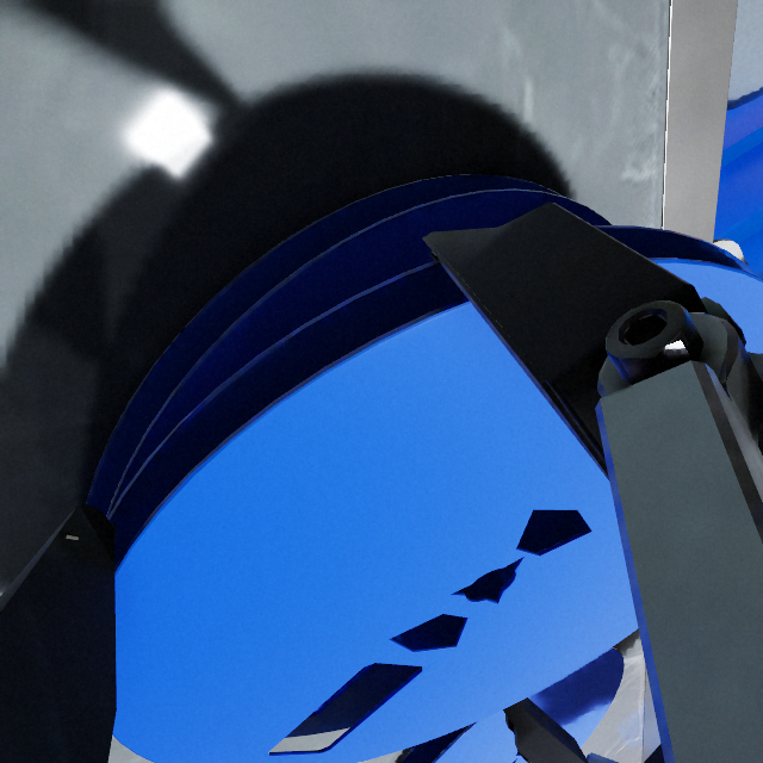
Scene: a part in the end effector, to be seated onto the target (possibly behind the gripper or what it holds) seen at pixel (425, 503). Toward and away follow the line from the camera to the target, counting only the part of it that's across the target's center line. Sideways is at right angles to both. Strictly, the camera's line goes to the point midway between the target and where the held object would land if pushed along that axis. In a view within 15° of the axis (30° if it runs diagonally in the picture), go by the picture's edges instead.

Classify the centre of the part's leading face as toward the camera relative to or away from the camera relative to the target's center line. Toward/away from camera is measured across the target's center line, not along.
toward

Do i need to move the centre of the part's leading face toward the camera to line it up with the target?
no

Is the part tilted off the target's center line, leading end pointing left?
no
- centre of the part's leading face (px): (469, 545)
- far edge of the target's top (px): (514, 596)
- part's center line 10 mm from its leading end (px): (487, 579)
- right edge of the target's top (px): (648, 287)
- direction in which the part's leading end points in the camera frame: [-0.36, -0.64, 0.68]
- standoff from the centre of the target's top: 22.9 mm
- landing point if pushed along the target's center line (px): (415, 489)
